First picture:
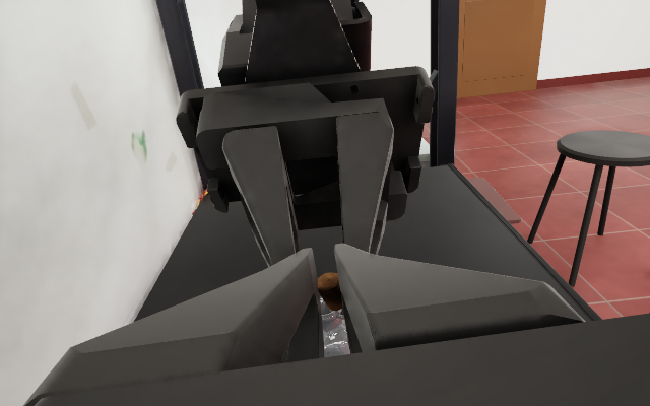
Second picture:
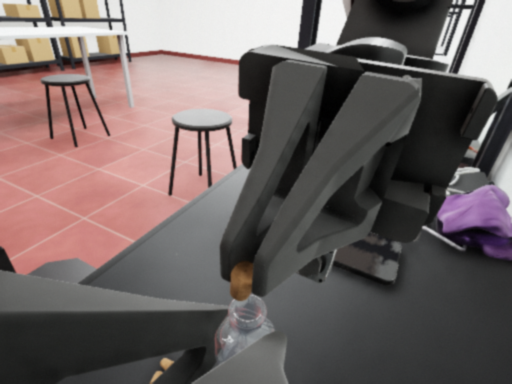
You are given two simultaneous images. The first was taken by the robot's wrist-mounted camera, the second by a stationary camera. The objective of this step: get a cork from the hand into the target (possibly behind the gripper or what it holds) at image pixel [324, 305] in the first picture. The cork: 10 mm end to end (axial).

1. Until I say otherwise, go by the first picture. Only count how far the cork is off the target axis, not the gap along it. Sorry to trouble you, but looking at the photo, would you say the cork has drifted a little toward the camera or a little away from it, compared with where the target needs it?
toward
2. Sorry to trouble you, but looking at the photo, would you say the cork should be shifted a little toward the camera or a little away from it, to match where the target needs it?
away
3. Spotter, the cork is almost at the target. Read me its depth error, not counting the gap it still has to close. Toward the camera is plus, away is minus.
+2 mm
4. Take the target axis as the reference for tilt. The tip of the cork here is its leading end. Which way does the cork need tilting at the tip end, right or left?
Left
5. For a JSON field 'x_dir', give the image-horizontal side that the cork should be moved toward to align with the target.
left
